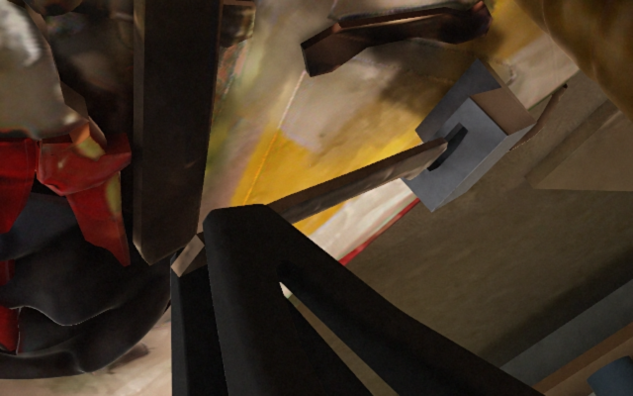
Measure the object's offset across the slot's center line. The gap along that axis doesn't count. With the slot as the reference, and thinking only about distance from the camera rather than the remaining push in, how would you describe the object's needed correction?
Closer to the camera
